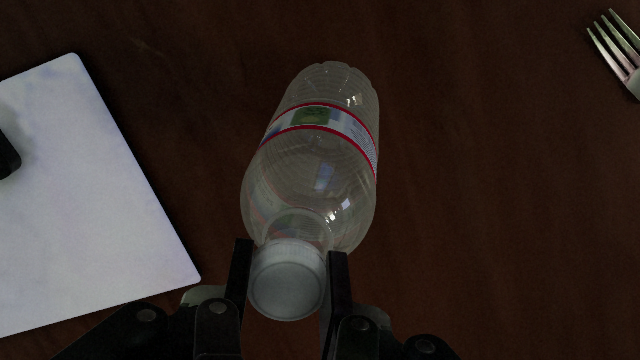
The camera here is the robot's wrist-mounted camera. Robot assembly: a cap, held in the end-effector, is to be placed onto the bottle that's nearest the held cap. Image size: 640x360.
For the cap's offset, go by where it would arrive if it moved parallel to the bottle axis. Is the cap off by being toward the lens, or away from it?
Toward the lens, 4 mm.
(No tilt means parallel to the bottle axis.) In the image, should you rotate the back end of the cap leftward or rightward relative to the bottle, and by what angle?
Leftward, 7°
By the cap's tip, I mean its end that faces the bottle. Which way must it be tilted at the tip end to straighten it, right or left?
right
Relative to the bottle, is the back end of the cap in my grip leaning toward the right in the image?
Yes
